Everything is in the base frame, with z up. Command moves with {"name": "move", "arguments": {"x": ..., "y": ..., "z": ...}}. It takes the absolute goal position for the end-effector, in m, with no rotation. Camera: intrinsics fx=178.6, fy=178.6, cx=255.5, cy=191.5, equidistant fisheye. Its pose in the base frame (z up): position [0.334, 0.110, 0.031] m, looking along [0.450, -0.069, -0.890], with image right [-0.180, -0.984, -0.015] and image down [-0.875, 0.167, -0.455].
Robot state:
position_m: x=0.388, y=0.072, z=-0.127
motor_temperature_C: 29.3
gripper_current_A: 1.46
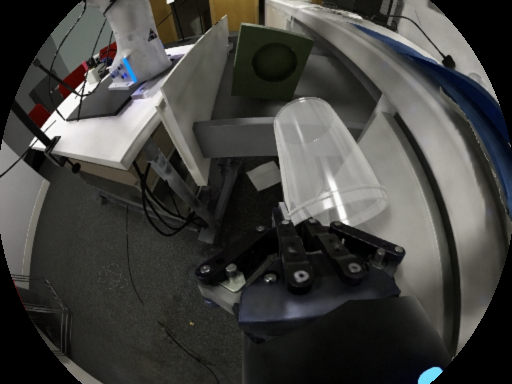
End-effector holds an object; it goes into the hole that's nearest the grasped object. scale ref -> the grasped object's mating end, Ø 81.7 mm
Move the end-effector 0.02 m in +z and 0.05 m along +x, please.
{"name": "move", "arguments": {"x": 0.438, "y": 0.072, "z": -0.107}}
